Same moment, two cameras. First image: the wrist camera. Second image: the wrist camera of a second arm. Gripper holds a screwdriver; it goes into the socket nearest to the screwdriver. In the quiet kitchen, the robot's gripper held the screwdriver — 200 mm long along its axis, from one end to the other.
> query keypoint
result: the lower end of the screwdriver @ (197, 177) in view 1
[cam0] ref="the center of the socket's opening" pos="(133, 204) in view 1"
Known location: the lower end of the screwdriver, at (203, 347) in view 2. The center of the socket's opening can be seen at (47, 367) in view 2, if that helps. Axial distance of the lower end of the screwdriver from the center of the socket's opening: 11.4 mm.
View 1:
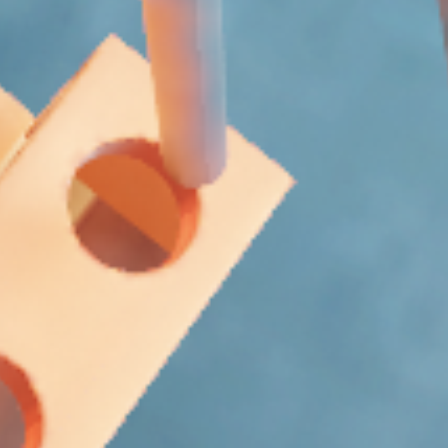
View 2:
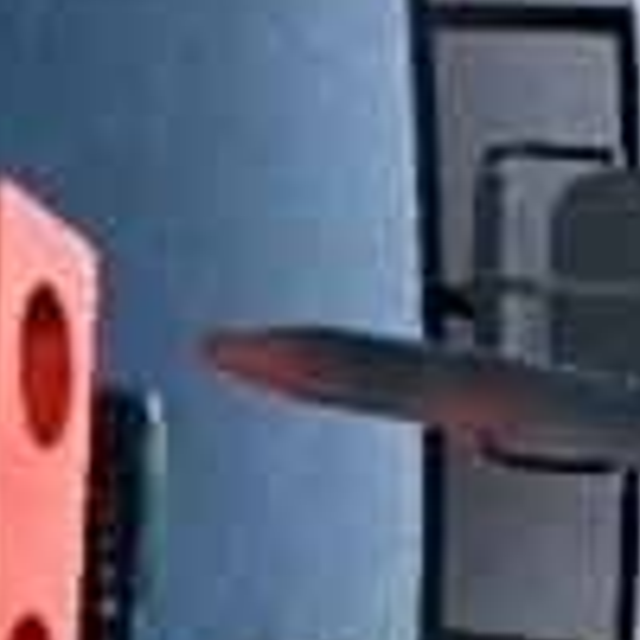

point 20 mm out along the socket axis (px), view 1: (184, 159)
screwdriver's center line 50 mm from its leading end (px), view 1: (184, 33)
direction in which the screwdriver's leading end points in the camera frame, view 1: [0.05, 0.39, 0.92]
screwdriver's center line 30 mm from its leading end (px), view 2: (586, 414)
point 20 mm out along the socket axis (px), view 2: (309, 375)
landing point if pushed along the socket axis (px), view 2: (59, 344)
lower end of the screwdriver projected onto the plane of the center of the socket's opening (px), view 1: (168, 202)
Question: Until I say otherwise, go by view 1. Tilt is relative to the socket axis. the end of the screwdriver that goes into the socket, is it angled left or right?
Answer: right
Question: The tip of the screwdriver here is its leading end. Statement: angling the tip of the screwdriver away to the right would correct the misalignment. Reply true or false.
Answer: false
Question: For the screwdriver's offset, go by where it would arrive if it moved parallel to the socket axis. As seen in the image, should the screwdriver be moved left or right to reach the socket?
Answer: Left
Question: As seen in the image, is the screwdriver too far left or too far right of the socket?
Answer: Too far right
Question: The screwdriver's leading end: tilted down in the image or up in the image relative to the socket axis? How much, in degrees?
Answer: down, 0.6 degrees
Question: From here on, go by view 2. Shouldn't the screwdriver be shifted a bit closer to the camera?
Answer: Yes
